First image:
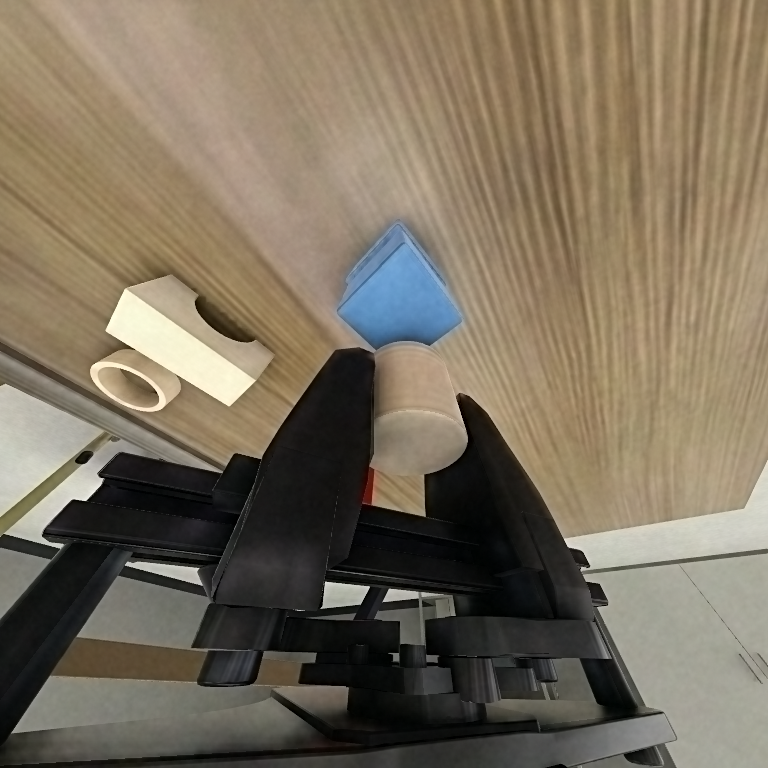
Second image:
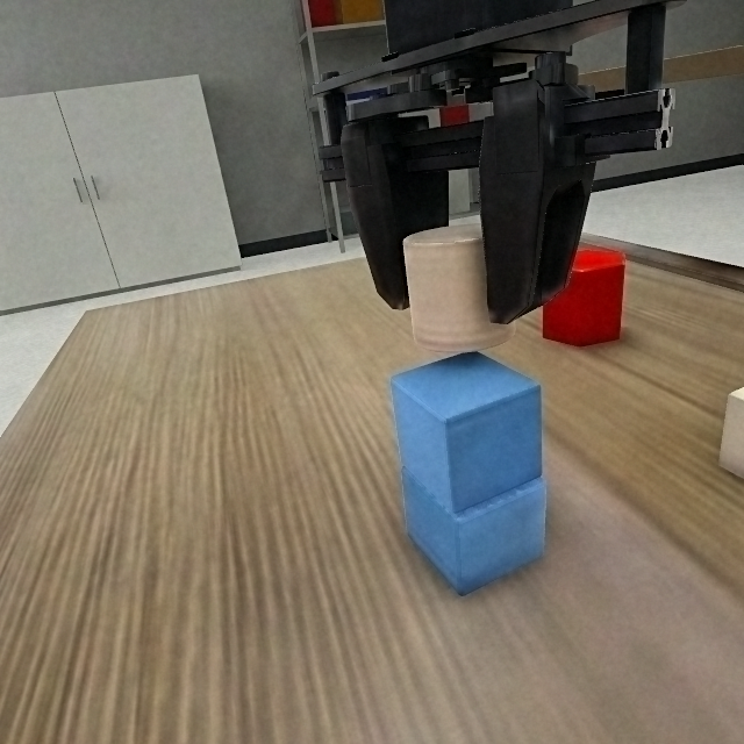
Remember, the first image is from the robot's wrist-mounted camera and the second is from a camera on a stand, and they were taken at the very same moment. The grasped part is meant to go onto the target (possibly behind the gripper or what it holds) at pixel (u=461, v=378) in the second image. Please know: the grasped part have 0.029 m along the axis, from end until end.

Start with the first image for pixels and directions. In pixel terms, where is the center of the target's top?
(400, 317)

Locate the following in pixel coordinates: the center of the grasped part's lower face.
(404, 376)

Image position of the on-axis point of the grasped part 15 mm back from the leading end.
(406, 407)

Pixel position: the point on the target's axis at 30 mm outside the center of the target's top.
(403, 373)

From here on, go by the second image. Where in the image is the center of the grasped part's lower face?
(464, 335)

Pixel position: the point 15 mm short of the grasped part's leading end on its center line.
(460, 284)

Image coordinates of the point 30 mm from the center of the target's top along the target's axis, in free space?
(453, 265)

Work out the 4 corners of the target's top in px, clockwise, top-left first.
(386, 375), (473, 347), (543, 382), (444, 419)

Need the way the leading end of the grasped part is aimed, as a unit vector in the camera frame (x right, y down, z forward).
[0.14, 0.92, 0.37]

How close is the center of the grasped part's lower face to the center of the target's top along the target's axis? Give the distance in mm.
4 mm

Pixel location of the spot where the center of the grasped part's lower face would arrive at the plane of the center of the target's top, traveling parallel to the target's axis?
(464, 348)

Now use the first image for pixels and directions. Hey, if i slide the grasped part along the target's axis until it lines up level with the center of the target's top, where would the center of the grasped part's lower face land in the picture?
(403, 369)

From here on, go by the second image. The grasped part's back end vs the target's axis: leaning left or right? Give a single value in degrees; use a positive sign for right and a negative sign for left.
-1

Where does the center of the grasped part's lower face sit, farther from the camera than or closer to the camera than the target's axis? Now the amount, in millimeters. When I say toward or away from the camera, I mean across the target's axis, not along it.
20 mm farther

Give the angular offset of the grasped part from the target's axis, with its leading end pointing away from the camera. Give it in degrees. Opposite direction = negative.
-3

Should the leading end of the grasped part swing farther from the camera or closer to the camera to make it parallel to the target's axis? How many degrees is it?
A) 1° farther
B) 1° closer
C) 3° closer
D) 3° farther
D

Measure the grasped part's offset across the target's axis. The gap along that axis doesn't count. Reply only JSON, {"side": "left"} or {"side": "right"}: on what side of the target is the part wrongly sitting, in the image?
{"side": "right"}
